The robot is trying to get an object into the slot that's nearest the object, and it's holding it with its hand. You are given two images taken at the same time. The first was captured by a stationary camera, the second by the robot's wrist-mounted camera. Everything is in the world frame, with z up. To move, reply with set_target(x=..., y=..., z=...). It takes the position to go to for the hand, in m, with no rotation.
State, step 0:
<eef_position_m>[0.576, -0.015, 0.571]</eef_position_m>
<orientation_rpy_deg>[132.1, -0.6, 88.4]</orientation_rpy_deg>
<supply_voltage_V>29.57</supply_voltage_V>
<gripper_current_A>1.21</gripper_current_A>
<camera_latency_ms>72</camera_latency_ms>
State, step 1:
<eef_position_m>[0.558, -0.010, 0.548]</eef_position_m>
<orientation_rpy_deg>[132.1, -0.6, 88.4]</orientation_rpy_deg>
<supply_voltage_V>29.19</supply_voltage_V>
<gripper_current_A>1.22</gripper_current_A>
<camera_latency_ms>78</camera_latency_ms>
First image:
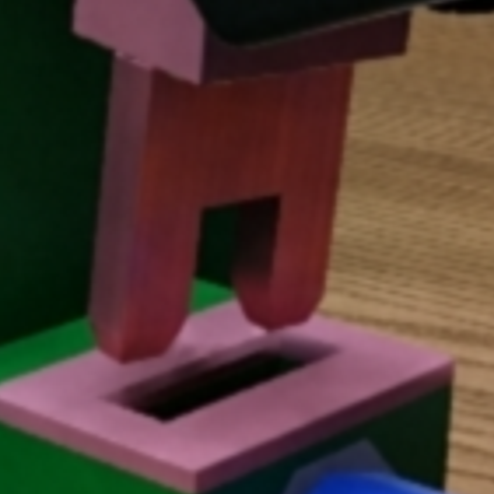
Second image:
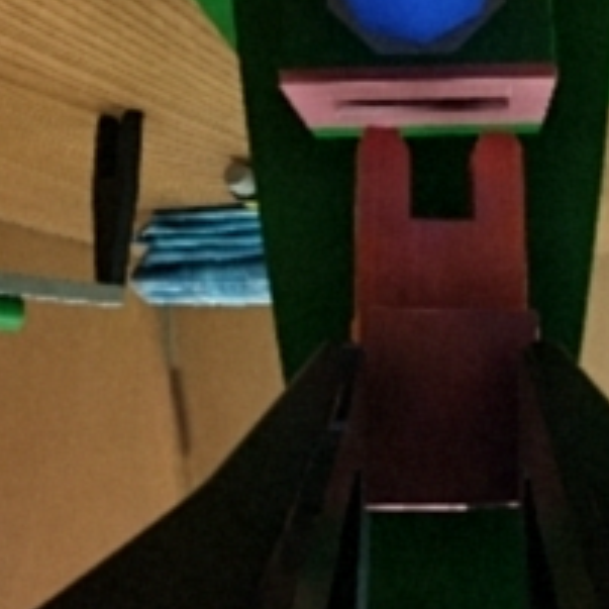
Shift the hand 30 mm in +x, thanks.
set_target(x=0.588, y=-0.010, z=0.548)
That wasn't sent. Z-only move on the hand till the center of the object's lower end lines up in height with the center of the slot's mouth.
set_target(x=0.558, y=-0.010, z=0.545)
